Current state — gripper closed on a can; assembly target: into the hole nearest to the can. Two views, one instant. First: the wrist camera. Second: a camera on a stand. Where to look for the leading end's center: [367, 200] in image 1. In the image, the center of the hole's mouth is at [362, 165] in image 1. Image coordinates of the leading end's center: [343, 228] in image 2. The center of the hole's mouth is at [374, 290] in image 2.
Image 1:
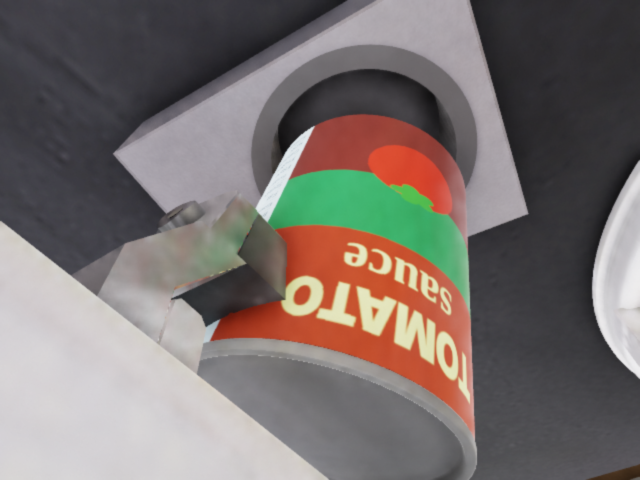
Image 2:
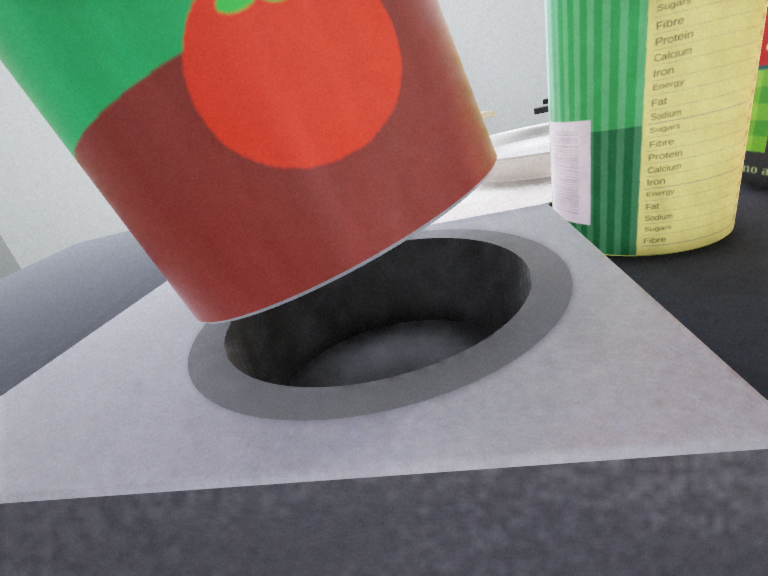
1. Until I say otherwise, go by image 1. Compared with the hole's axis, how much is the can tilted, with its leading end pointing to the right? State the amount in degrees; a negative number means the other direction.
14

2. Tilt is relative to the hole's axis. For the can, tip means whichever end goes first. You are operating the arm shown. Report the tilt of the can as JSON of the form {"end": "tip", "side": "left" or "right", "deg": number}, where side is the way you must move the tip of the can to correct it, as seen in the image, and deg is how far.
{"end": "tip", "side": "left", "deg": 14}

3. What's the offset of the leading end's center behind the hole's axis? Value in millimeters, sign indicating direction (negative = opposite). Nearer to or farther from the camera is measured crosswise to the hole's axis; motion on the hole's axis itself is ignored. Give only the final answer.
5.1

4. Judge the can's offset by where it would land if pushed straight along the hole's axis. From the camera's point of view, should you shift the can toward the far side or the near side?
The near side

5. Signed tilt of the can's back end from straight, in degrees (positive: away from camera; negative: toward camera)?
+4°
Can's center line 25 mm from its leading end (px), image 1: [354, 252]
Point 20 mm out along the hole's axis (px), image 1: [367, 192]
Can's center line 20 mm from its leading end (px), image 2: [290, 132]
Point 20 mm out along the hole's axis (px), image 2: [352, 204]
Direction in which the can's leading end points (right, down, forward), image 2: [0.45, 0.83, 0.34]
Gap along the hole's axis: 16.6 mm
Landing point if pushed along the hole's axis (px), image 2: [362, 301]
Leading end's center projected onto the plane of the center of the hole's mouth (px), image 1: [363, 177]

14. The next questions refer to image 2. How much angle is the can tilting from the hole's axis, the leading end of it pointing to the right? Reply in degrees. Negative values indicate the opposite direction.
14

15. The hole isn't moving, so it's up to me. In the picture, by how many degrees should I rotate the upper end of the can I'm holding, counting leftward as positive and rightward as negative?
-14°
